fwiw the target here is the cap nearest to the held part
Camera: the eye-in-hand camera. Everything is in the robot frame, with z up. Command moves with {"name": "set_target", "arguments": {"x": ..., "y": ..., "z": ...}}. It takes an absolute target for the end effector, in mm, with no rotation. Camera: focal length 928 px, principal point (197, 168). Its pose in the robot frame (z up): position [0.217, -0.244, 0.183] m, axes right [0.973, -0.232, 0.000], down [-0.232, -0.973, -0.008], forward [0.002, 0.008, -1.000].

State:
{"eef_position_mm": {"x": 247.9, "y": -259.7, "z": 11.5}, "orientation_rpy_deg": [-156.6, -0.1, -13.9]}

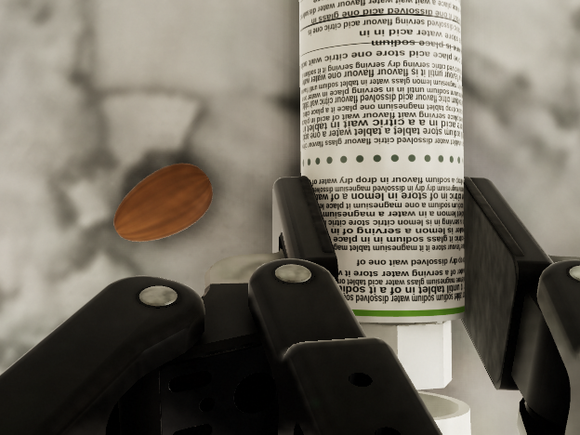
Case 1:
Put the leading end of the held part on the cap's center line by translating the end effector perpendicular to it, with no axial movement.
{"name": "set_target", "arguments": {"x": 248.2, "y": -259.8, "z": 11.2}}
